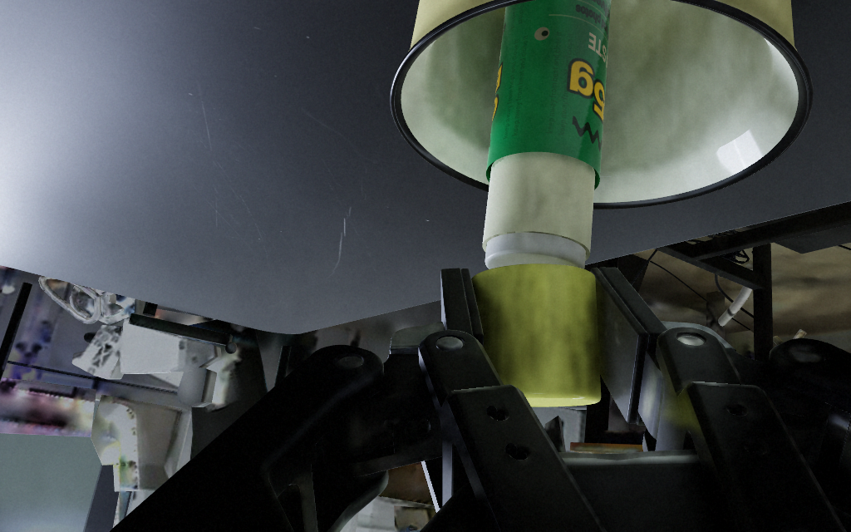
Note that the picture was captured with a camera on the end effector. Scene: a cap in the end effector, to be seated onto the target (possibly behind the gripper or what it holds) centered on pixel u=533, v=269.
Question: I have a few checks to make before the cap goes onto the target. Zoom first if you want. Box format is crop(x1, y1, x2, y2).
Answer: crop(380, 190, 640, 450)
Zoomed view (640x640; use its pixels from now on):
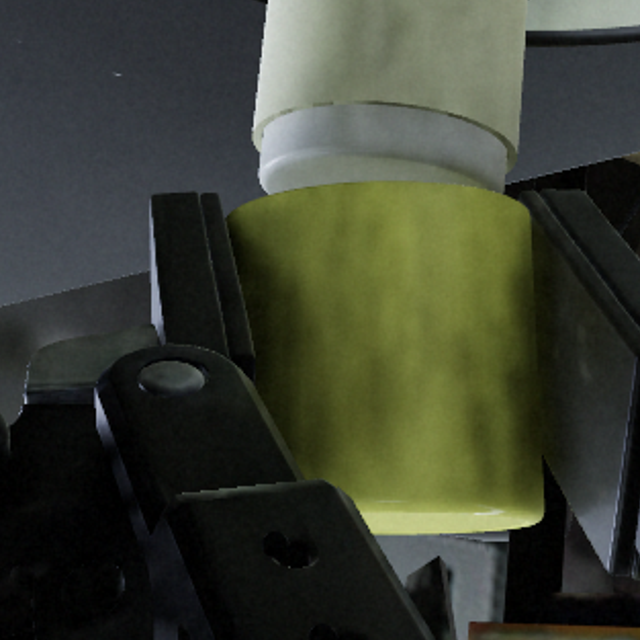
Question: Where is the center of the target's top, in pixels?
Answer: [378, 195]
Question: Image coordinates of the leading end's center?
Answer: [374, 221]
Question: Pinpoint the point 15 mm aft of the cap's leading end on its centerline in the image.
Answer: [379, 370]
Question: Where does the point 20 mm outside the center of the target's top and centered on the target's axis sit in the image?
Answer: [360, 388]
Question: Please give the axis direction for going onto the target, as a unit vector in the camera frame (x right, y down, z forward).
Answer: [0.14, -0.94, 0.30]
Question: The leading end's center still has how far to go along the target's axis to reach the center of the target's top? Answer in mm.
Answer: 3.5 mm
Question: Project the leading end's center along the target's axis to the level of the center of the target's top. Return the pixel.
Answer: [378, 188]
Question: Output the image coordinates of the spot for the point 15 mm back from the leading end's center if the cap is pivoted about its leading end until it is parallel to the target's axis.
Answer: [360, 367]
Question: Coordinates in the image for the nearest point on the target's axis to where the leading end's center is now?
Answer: [375, 228]
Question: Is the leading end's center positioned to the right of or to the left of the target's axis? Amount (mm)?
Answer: Left, 0.1 mm
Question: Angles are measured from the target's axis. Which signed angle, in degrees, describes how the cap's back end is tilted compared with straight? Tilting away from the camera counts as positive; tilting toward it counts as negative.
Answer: +3.2°
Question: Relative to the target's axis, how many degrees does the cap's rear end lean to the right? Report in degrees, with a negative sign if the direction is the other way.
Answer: 7.0
